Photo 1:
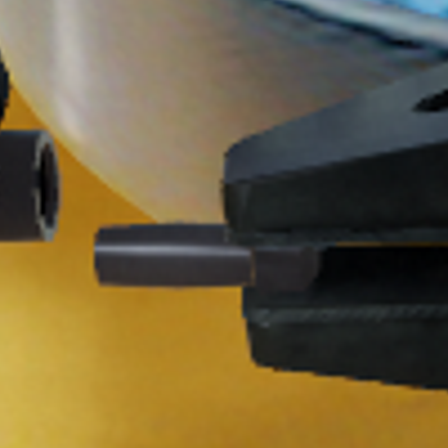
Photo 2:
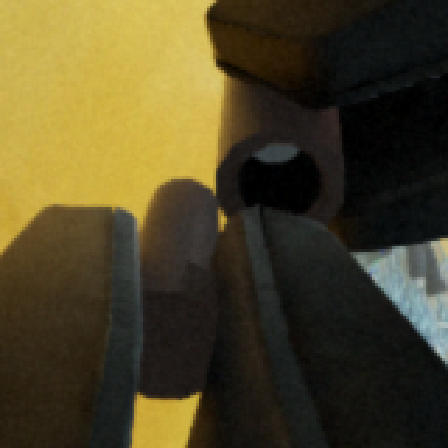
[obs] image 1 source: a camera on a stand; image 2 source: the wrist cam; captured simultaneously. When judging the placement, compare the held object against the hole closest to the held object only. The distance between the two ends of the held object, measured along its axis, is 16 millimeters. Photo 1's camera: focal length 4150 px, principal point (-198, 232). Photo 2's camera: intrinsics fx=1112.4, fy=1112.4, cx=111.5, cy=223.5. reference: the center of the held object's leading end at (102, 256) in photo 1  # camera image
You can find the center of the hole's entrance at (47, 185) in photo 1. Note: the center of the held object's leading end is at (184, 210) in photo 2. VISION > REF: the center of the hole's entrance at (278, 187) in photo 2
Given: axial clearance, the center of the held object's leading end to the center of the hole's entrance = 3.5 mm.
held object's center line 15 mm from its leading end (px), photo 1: (296, 254)
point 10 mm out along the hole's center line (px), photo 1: (178, 181)
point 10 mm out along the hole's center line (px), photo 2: (279, 268)
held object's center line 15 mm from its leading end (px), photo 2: (166, 336)
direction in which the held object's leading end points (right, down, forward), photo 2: [0.12, -0.44, 0.89]
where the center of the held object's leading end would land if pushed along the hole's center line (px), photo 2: (187, 185)
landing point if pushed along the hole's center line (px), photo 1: (56, 257)
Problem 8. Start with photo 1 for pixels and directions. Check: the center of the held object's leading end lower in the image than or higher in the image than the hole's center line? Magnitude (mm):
lower, 5.4 mm
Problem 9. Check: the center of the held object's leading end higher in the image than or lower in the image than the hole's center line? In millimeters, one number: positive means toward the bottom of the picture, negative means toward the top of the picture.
5.4
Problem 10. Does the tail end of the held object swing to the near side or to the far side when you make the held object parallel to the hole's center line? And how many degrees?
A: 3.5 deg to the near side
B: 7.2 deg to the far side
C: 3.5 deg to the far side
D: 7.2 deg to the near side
C
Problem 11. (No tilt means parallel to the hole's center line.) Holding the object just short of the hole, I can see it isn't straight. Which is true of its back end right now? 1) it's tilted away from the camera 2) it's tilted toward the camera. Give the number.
2
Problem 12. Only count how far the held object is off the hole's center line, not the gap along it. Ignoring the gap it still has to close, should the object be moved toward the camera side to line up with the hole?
Yes
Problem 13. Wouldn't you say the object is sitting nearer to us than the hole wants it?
No
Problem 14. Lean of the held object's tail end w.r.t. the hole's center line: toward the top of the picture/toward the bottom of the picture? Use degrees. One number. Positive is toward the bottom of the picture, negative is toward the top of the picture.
0.9
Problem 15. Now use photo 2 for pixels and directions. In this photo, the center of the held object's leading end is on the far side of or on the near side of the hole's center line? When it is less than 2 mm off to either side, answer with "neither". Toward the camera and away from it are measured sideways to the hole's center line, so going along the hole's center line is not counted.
neither
